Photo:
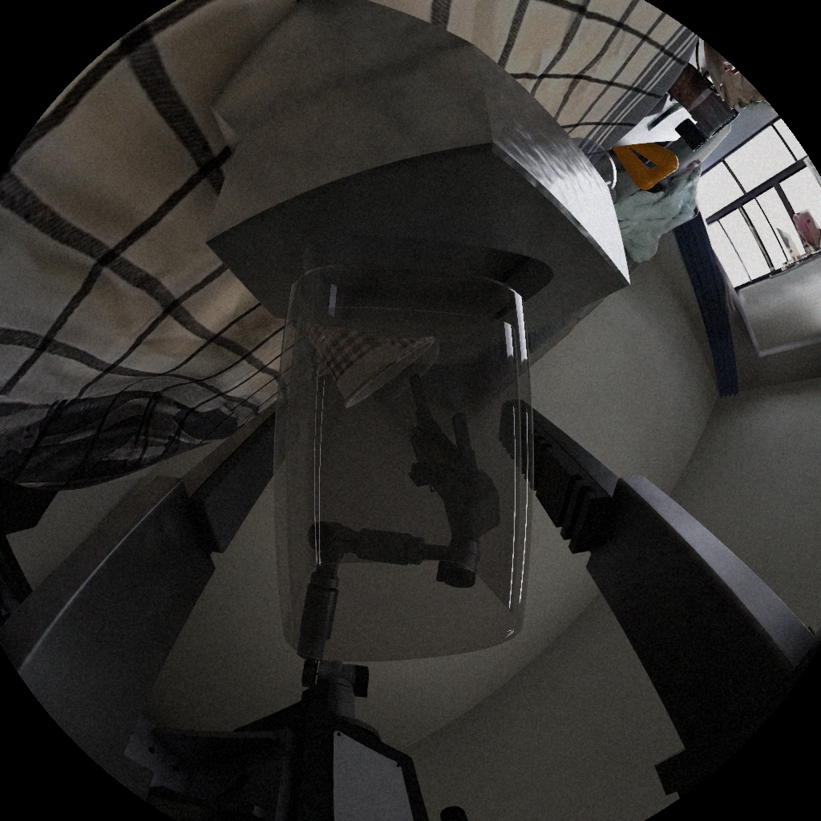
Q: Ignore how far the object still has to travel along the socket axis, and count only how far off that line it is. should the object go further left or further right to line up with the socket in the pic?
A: further right
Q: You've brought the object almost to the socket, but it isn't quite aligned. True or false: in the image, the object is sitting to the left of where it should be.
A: True
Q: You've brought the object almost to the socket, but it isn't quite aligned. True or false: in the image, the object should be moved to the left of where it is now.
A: False
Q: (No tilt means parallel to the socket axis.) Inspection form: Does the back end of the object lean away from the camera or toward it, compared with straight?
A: The back end leans 4° toward the camera.
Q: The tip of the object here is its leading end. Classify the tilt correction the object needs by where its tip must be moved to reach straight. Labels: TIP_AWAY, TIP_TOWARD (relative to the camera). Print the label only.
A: TIP_TOWARD
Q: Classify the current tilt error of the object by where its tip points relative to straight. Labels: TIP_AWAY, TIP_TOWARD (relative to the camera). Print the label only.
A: TIP_AWAY
